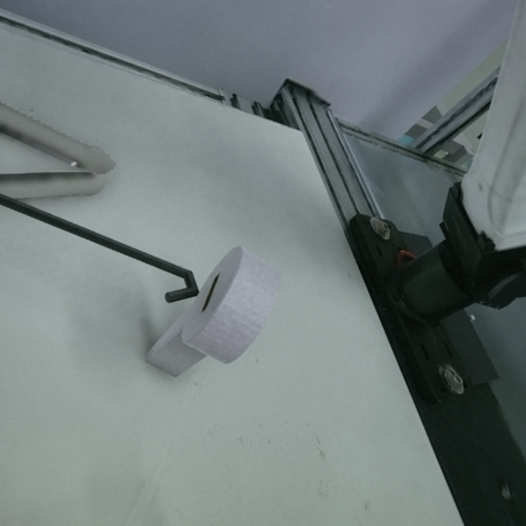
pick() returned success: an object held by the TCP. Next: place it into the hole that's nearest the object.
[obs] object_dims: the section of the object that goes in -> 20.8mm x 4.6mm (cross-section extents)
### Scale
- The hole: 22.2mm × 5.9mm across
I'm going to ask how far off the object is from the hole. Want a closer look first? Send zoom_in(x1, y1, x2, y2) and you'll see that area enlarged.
zoom_in(40, 110, 280, 350)
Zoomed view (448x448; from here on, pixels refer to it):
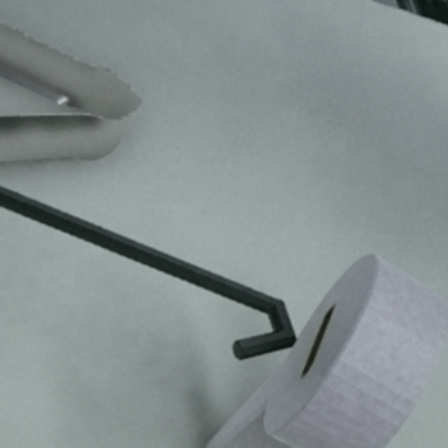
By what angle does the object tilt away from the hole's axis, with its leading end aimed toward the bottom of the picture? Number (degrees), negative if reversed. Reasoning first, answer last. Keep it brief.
Leading end at (296, 341)
50 mm back along its center line: (96, 262)
If it were straight, that would be at (109, 232)
The difference has a component of 32.0 px toward the bottom of the picture
At about 4.39 px/mm, that's 32.0 / 4.39 = 7.3 mm
Its rear end leans asin(7.3 / 50) = 8° that way, so its leading end points toward the top of the picture
Answer: -8
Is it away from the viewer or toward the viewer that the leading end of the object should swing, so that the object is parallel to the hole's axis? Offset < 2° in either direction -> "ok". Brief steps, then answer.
If it were straight, the object would be seen about 79° from end-on
It's seen about 86° from end-on
Its rear end leans 86 - 79 = 7° away from the viewer, so its leading end points toward the viewer
Answer: Away
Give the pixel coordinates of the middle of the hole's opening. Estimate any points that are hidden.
(318, 340)
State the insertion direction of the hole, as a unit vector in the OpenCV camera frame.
[0.81, 0.52, 0.28]
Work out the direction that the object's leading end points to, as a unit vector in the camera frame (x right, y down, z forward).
[0.90, 0.39, 0.19]
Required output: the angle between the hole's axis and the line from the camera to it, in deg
78°
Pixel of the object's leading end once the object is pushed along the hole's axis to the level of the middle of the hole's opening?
(311, 350)
